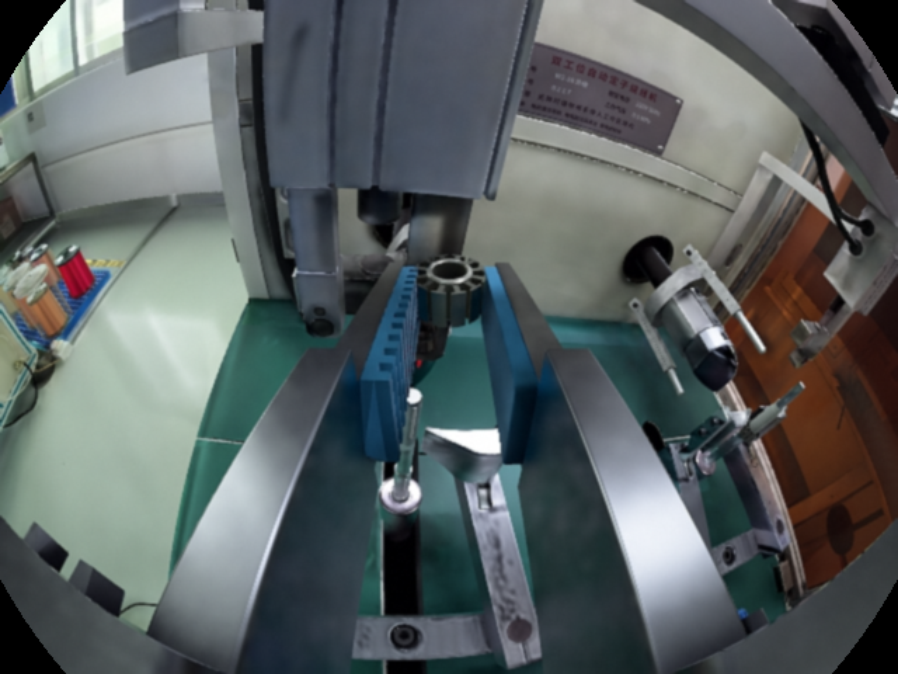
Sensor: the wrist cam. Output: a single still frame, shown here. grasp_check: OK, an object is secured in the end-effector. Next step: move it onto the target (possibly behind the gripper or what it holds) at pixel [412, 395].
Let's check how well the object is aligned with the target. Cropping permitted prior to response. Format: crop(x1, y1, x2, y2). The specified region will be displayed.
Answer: crop(350, 250, 550, 450)
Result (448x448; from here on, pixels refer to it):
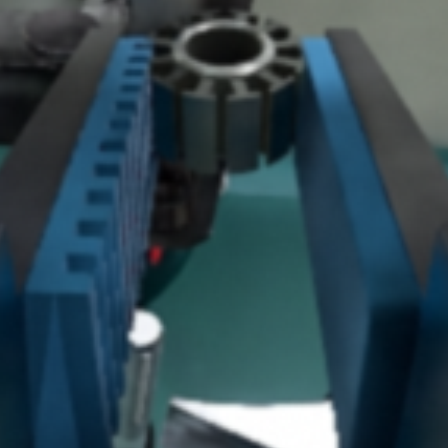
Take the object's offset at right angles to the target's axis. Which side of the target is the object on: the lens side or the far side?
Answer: the far side
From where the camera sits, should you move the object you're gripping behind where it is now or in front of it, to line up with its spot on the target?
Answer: In front
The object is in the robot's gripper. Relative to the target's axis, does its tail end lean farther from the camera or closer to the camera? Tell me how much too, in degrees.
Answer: 4° farther
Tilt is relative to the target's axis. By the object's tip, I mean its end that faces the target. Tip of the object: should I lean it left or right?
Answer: Left.
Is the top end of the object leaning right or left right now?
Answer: Left
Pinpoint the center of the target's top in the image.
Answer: (140,327)
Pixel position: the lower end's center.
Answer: (222,129)
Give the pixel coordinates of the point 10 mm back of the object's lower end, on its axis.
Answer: (223,54)
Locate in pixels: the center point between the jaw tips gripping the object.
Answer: (223,100)
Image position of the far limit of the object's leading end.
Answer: (229,85)
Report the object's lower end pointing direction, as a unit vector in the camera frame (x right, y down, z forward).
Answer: [0.00, 0.73, 0.68]
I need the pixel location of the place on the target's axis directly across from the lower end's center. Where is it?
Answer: (167,129)
